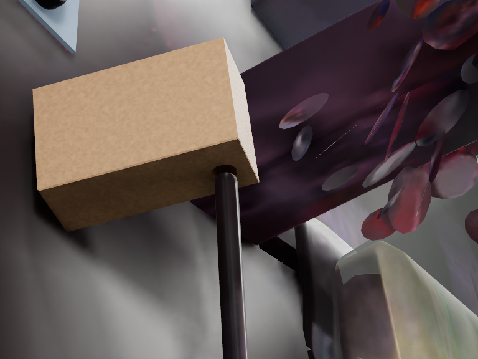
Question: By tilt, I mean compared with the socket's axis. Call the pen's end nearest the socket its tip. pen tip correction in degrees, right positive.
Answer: -4
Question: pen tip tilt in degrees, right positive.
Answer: 4
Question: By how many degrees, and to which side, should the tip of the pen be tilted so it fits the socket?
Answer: 4° to the left
